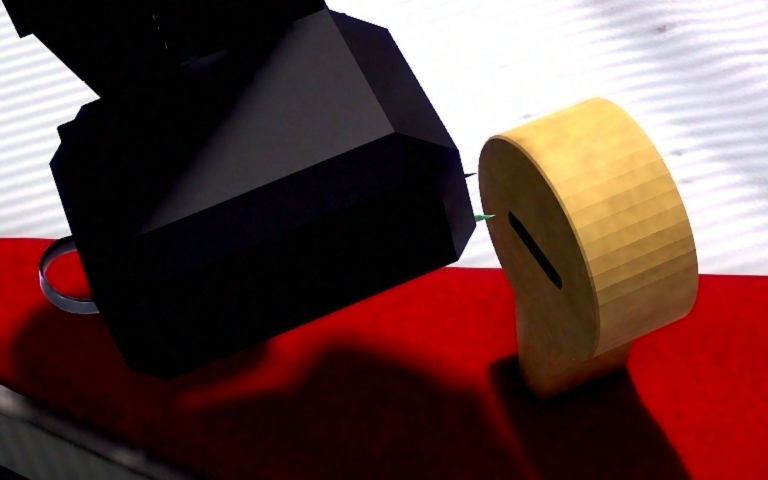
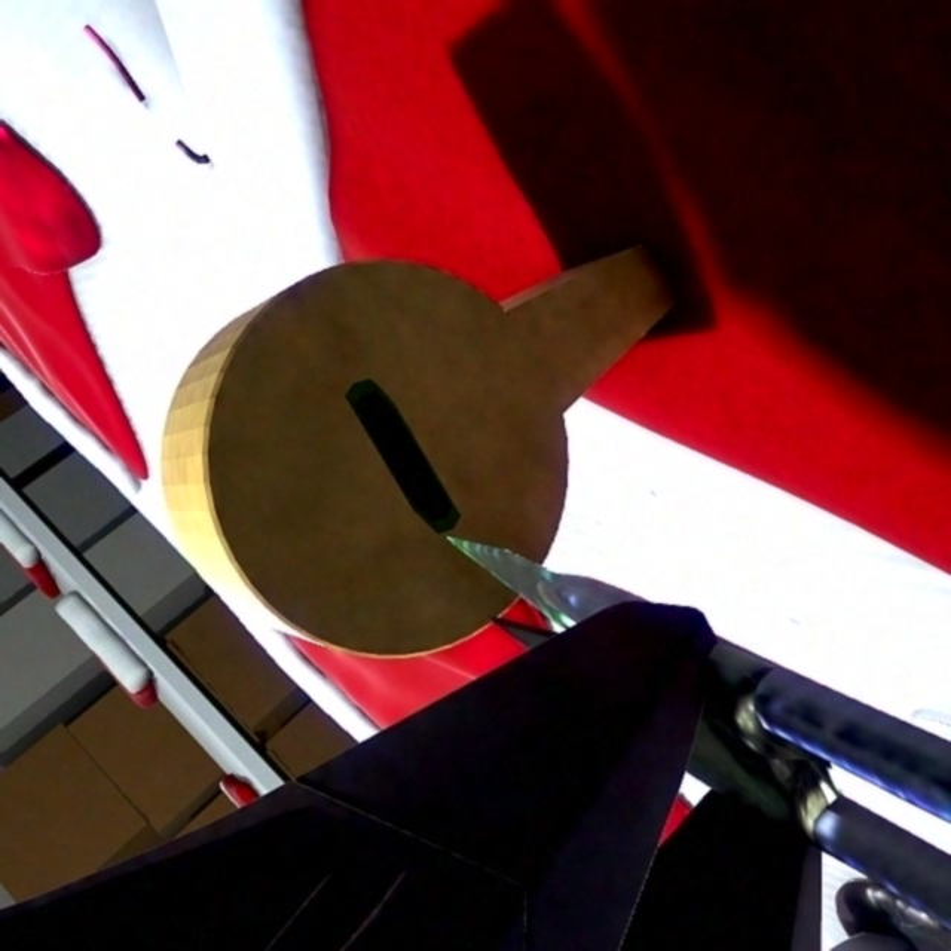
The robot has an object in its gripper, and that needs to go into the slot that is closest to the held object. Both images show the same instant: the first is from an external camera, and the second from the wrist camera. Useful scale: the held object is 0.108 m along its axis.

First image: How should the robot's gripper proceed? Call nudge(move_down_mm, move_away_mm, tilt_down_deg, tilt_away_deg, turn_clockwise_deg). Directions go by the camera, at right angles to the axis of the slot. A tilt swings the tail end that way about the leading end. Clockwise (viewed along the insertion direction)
nudge(16.5, -9.5, 10, 2, 0)
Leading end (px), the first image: [488, 193]
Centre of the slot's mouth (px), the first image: [534, 249]
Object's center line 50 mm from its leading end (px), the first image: [289, 233]
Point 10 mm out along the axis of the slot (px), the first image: [497, 265]
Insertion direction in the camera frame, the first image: [0.90, -0.36, 0.26]
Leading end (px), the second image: [465, 575]
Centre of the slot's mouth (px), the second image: [404, 457]
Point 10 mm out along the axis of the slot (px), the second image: [435, 455]
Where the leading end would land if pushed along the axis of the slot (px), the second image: [459, 574]
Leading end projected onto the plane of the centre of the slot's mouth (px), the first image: [495, 190]
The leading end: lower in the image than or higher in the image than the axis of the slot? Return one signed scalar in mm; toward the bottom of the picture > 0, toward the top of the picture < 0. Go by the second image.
+16.6
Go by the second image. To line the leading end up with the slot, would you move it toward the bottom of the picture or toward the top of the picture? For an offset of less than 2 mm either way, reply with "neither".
Up
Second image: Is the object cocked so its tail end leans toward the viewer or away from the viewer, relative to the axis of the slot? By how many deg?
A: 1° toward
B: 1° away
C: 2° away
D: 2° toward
D
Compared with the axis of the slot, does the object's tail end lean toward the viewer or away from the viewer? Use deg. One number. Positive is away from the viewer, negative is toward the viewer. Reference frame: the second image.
-2
